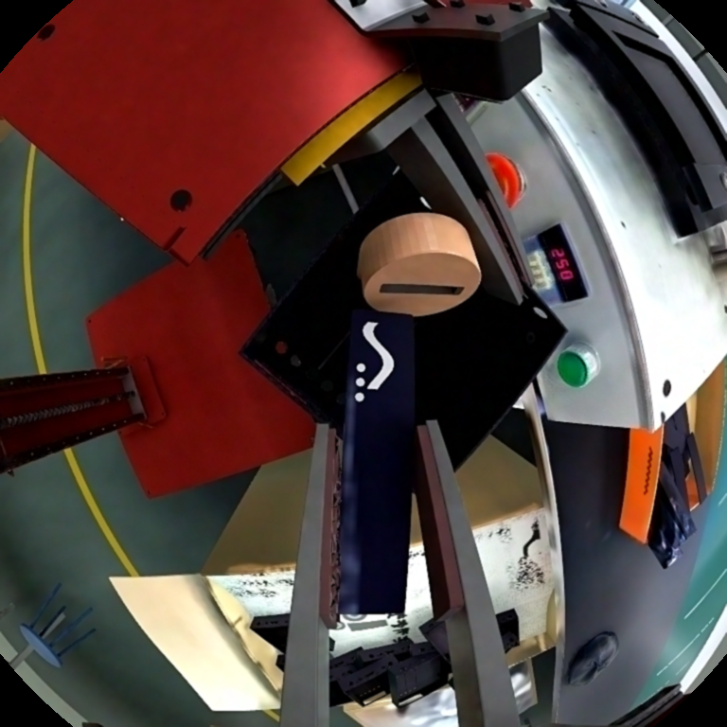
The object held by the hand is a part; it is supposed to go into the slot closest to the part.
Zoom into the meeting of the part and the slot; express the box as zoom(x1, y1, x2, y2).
zoom(250, 270, 560, 580)
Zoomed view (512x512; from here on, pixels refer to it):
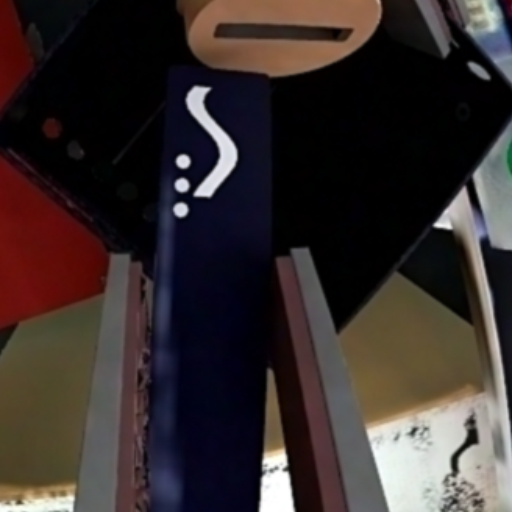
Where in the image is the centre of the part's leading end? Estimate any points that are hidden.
(219, 69)
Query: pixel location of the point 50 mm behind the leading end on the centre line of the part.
(212, 302)
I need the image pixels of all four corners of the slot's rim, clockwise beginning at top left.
(230, 24), (343, 28), (335, 40), (225, 36)
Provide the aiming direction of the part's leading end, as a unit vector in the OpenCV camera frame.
[0.04, -0.95, 0.31]
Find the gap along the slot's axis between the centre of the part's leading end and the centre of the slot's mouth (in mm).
5.0 mm
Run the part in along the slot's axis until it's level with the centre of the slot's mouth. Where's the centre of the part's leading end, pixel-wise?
(216, 50)
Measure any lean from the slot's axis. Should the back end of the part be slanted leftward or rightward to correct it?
It should be slanted rightward.
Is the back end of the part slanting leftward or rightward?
It slants leftward.
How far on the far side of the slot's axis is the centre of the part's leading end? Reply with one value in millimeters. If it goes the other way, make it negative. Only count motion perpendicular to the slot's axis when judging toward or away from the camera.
3.2
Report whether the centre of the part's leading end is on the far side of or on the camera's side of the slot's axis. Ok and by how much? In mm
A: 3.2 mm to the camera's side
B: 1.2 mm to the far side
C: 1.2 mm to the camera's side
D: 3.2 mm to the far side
D
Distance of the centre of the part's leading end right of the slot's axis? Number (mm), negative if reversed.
-15.8
